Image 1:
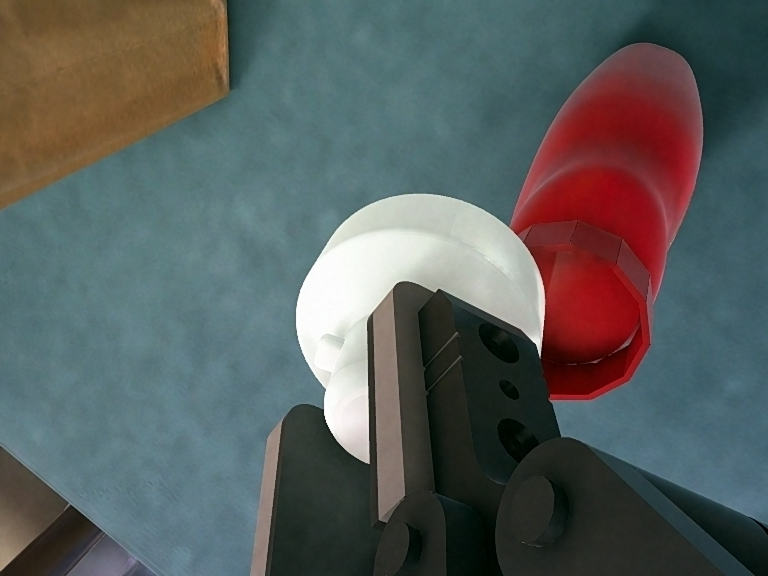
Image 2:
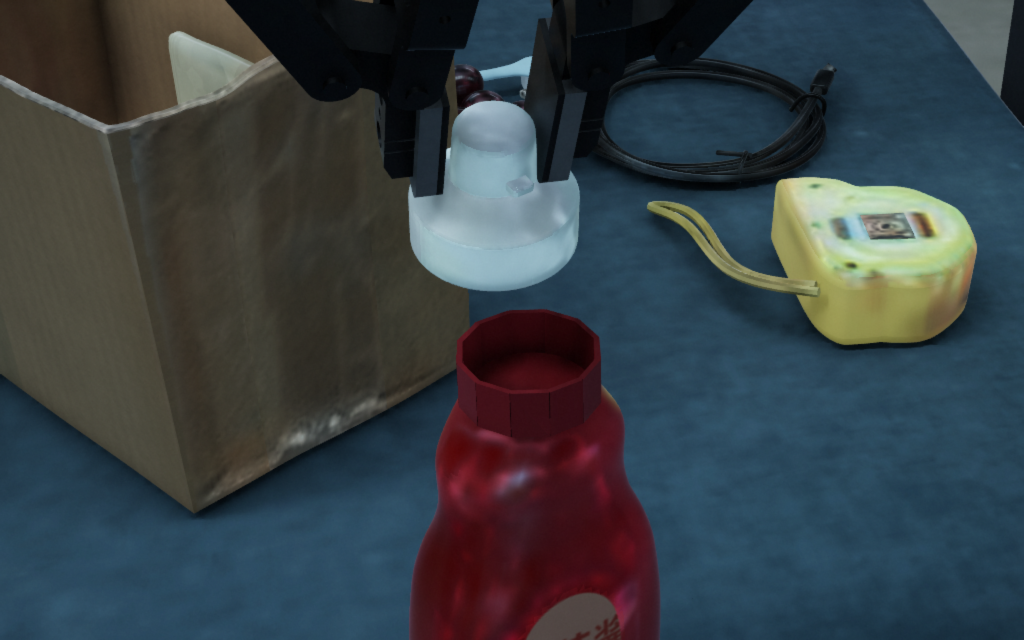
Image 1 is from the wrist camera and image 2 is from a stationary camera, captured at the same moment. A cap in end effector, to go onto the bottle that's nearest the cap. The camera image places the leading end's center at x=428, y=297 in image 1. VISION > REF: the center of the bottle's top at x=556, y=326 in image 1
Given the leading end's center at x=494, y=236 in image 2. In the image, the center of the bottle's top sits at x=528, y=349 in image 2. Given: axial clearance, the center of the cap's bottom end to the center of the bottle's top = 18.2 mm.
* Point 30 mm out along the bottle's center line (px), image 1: x=530, y=410
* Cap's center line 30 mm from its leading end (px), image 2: x=493, y=140
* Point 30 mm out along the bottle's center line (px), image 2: x=525, y=246
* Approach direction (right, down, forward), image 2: [0.02, 0.82, 0.58]
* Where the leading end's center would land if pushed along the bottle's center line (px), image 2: x=496, y=296
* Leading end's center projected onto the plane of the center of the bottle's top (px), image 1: x=454, y=258
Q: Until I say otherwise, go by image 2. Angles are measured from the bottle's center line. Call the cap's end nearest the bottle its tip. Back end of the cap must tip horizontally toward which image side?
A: Left
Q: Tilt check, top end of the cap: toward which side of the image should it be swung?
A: Left
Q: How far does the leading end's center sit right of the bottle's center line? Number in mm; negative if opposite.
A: -7.6
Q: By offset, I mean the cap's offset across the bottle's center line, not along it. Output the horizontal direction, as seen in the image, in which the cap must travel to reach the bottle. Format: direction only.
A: right
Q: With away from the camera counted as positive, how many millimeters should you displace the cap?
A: -23.6 mm
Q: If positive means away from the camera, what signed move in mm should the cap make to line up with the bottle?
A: -23.6 mm
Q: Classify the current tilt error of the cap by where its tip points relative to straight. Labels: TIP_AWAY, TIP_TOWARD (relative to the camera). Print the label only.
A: TIP_AWAY
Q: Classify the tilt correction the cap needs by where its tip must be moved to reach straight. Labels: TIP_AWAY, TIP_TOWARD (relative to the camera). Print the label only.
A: TIP_TOWARD
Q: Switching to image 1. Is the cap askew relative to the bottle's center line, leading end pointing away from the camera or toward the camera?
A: Toward
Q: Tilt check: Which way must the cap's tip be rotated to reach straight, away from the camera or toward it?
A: The tip must be rotated 2° away from the camera.
